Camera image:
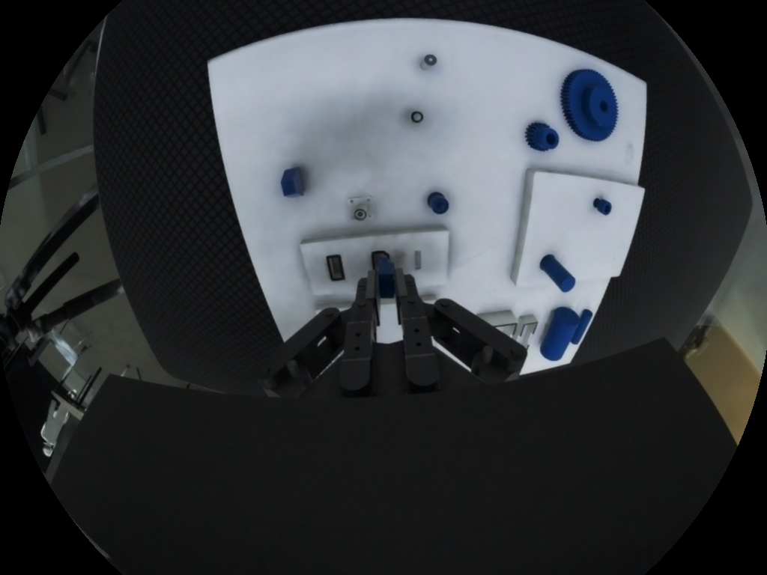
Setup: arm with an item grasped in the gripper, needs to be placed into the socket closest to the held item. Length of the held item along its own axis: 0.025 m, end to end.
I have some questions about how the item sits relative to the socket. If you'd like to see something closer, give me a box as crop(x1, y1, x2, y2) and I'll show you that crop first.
crop(320, 220, 420, 320)
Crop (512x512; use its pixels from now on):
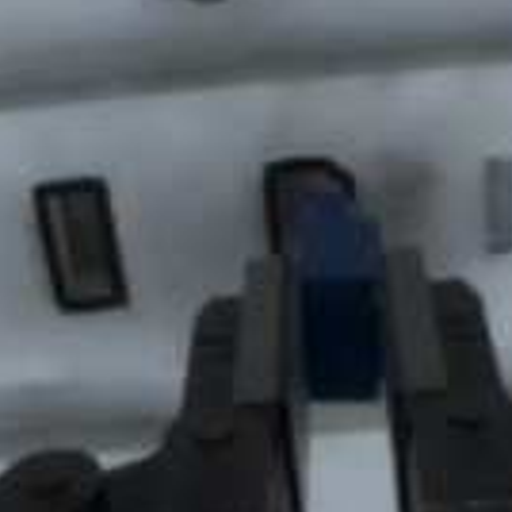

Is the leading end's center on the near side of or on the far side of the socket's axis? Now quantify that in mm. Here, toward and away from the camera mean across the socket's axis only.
0 mm
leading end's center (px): (334, 245)
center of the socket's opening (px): (313, 224)
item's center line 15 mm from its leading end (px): (338, 300)
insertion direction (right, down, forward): [-0.04, -0.57, 0.82]
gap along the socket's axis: 6 mm
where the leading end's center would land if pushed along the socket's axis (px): (332, 225)
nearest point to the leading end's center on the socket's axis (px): (314, 244)
